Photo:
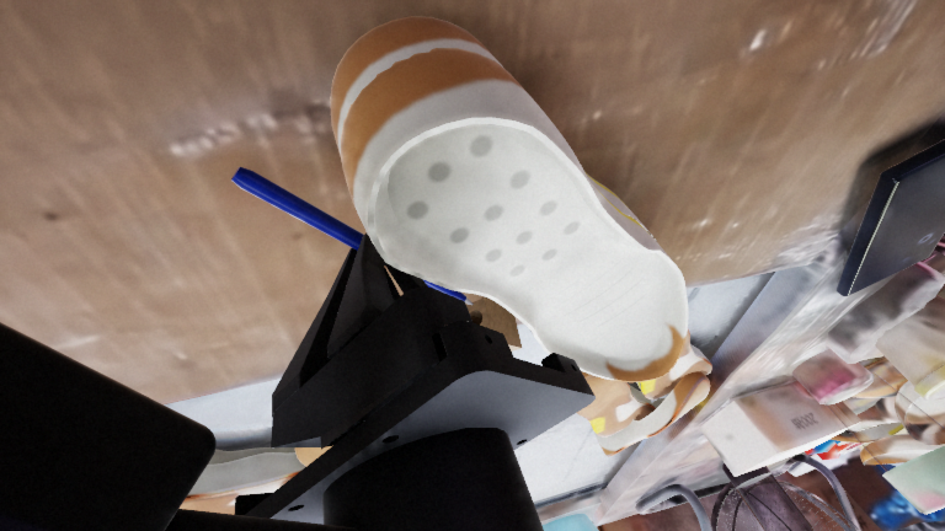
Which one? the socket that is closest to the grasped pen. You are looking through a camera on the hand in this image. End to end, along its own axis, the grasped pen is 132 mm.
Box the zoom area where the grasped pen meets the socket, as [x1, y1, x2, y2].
[410, 230, 540, 360]
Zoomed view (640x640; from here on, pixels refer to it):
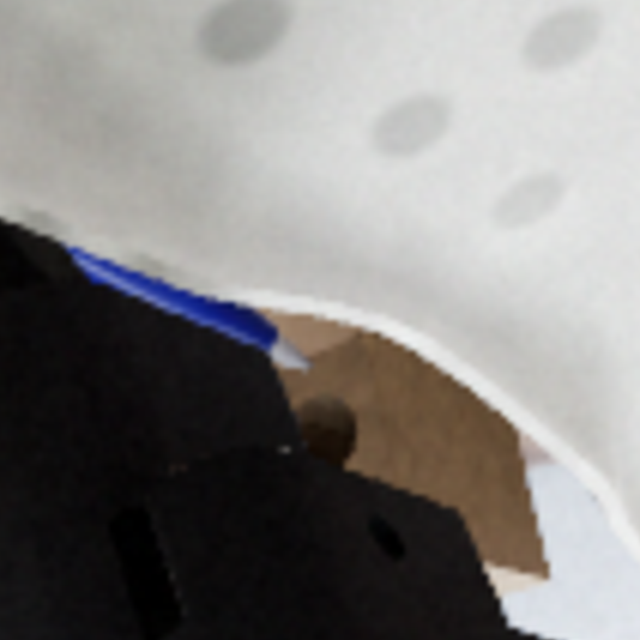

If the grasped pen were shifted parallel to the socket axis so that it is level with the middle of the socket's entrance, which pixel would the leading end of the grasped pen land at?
[318, 369]

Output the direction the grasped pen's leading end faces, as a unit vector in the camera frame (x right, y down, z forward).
[0.67, 0.43, 0.61]

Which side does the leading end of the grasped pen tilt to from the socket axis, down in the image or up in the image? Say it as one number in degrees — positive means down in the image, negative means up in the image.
7

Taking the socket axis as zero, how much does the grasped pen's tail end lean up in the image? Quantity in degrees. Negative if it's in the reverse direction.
7

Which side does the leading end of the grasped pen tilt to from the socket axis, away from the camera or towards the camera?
Towards

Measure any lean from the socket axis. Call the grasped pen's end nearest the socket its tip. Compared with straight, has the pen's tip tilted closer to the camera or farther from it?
Closer to the camera.

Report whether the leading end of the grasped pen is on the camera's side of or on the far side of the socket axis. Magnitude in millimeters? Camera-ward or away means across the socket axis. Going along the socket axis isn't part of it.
Far side, 3.4 mm

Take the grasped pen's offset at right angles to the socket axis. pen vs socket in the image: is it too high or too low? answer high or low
high

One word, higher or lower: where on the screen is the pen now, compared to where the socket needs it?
higher

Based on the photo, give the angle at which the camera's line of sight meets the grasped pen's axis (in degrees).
49°

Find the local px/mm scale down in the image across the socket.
8.5

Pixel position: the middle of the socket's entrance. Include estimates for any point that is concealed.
[321, 435]

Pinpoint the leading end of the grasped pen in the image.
[308, 365]
